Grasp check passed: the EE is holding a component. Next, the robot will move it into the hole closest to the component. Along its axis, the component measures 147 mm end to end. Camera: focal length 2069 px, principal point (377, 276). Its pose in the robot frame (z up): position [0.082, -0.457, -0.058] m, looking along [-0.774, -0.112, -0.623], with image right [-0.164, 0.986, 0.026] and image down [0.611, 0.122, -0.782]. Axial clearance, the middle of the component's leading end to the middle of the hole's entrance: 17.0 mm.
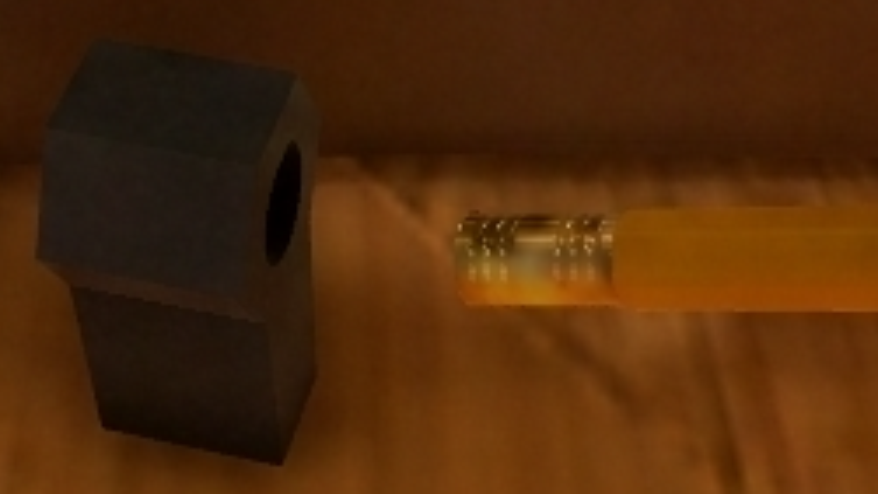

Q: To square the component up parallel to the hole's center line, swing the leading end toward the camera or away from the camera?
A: toward
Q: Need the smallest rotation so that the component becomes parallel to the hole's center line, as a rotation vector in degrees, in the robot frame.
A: [-18, 2, 6]
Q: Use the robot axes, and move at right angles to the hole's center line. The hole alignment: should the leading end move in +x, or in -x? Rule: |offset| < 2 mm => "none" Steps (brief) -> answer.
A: Move down in the image ≈ -1.6 mm, along [0.61, -0.06, -0.79]
Move away from the camera ≈ 3.7 mm, along [-0.78, 0.08, -0.62]
x: -1.6 × 0.61 + 3.7 × -0.78 = -3.9 mm
=> -x
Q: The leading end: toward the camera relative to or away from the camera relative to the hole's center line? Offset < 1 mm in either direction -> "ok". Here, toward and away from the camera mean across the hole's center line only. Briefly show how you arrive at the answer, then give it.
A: Leading end at (470, 258), hole at (284, 203)
Gap along the axis ≈ 17.0 mm
Pushed straight in, it lands at (270, 220)
Its miss has a component of 10.8 px toward the camera
Scale that way ≈ 2.94 px/mm
Offset = 10.8 / 2.94 = 3.7 mm
=> toward
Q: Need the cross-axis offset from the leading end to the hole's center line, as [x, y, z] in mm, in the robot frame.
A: [-3.9, 0.4, -1.0]
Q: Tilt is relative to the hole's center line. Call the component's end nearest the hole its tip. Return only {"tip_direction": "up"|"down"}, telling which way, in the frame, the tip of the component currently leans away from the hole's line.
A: {"tip_direction": "down"}
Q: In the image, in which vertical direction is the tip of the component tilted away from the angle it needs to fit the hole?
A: Down
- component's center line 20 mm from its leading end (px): (709, 257)
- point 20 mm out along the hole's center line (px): (516, 246)
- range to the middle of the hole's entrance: 17.4 cm
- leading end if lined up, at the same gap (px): (481, 240)
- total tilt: 19 degrees
